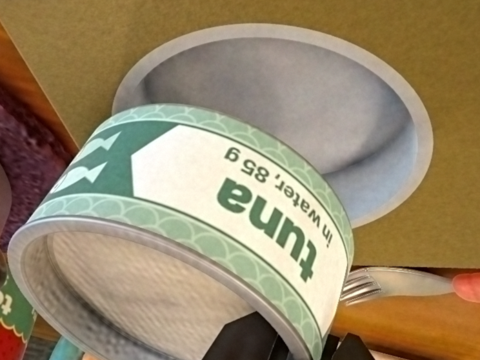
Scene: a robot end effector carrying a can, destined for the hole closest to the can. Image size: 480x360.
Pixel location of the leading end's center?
(214, 214)
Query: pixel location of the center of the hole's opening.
(267, 151)
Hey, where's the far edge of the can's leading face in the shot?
(204, 284)
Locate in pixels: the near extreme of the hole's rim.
(291, 39)
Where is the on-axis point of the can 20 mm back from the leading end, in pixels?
(178, 285)
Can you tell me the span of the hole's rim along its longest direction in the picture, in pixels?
293 px
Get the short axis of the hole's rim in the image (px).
191 px
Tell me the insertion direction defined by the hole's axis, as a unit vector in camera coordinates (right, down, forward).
[0.16, -0.83, 0.53]
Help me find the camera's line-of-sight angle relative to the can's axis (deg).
55°
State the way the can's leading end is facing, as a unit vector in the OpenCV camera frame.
[0.38, -0.74, 0.56]
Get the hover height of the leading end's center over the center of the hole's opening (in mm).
18.5 mm
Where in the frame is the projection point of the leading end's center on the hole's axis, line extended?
(257, 216)
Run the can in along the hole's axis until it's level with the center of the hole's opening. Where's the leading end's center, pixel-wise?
(227, 151)
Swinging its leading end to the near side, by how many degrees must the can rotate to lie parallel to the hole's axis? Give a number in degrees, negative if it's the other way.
3
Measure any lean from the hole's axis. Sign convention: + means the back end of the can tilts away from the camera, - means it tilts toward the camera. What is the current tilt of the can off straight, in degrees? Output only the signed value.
-3
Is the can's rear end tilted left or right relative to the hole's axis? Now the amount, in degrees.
Left, 13°
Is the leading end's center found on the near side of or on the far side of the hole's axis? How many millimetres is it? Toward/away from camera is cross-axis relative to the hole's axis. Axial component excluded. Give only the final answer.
Far side, 2.3 mm
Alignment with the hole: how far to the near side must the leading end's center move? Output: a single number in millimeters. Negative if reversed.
2.3
